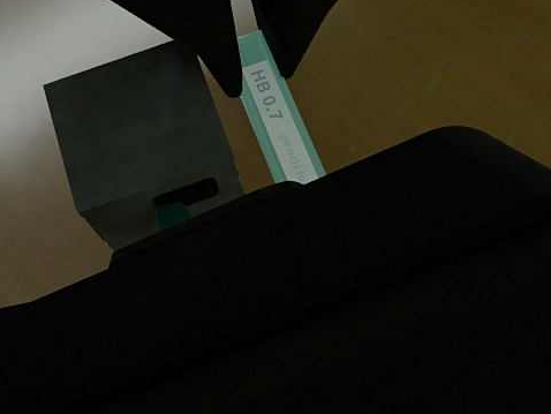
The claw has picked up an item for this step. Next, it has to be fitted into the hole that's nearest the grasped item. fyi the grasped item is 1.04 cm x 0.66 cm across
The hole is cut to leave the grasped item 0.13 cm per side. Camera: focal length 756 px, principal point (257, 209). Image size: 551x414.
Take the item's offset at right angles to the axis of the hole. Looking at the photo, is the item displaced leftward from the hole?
Yes
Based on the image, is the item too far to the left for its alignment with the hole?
Yes
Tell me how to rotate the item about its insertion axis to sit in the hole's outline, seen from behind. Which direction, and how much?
Counterclockwise, 15 degrees
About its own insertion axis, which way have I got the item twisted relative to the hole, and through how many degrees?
Clockwise, through 15 degrees.
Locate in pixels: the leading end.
(169, 206)
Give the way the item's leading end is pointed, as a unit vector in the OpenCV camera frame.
[-0.32, -0.87, 0.38]
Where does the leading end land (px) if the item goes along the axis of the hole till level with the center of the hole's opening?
(168, 205)
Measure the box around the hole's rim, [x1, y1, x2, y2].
[148, 175, 220, 215]
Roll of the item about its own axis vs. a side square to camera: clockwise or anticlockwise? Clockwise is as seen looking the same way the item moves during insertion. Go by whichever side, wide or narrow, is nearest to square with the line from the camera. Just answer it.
Clockwise
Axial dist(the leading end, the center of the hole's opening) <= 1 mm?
Yes
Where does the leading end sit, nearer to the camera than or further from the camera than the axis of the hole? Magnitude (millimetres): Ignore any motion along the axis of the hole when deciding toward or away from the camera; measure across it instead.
1.5 mm further
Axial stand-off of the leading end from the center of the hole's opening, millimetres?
0.3 mm
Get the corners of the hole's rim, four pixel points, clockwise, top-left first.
(148, 198), (214, 175), (220, 194), (159, 215)
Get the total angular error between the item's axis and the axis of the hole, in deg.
1
